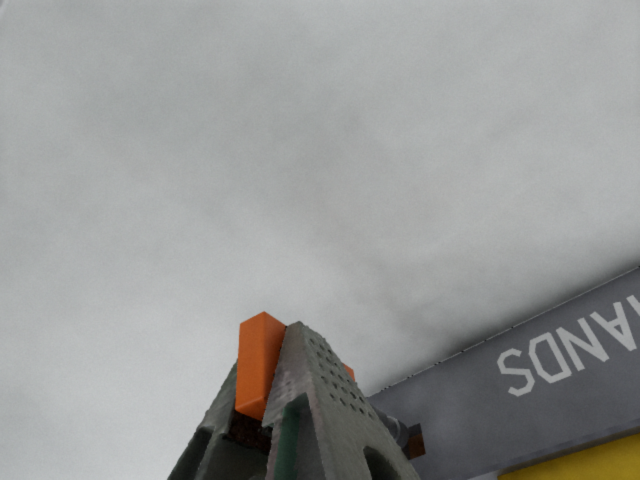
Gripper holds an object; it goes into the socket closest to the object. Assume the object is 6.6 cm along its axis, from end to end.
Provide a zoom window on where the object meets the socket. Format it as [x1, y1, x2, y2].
[360, 380, 460, 480]
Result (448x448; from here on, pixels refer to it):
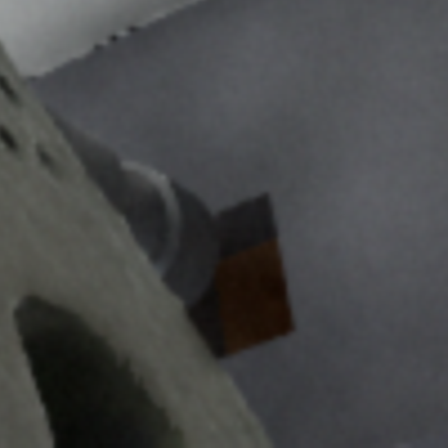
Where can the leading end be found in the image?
[168, 250]
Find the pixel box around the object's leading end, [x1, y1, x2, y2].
[114, 187, 223, 315]
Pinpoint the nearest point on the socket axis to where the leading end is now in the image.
[164, 246]
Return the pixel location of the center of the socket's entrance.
[226, 281]
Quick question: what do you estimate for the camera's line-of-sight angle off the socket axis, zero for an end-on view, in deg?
40
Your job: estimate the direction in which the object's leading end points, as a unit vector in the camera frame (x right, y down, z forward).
[0.57, 0.54, 0.62]
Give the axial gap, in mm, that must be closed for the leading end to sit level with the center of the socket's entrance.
7 mm
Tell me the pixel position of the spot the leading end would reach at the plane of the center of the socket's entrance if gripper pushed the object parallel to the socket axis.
[230, 284]
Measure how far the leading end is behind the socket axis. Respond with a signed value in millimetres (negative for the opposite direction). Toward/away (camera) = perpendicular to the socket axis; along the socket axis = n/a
0
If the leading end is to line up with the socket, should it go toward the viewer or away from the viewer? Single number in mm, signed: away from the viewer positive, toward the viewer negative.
0
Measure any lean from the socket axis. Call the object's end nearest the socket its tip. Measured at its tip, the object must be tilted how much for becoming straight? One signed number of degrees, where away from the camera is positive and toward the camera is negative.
-13°
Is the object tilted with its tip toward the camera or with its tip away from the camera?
It's tilted 13° with its tip away from the camera.
